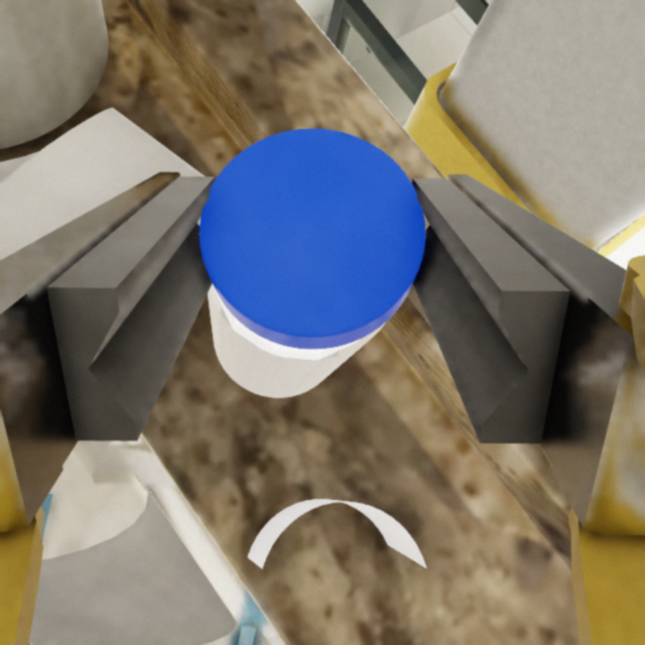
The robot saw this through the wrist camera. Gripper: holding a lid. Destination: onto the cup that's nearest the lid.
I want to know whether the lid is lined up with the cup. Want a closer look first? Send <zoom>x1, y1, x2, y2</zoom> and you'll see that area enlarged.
<zoom>120, 100, 430, 410</zoom>
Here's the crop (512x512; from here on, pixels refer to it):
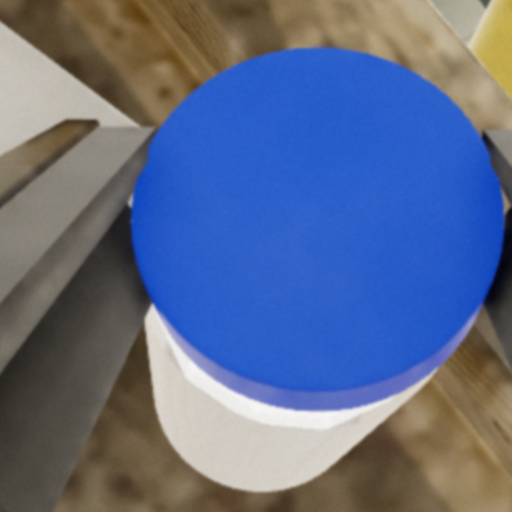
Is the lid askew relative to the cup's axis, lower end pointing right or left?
right
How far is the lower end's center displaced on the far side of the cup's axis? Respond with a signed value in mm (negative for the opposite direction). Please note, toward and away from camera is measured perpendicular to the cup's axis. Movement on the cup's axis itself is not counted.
+2.8
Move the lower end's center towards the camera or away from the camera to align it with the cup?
towards
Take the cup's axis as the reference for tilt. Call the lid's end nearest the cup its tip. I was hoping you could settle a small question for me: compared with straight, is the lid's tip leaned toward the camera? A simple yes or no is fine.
No
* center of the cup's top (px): (303, 277)
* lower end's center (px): (318, 242)
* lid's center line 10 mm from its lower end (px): (318, 209)
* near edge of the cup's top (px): (252, 407)
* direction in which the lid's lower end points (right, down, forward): [-0.01, 0.27, 0.96]
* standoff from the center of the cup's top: 5.8 mm
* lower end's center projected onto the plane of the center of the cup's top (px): (311, 260)
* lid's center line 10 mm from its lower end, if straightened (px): (332, 207)
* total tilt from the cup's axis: 10.3°
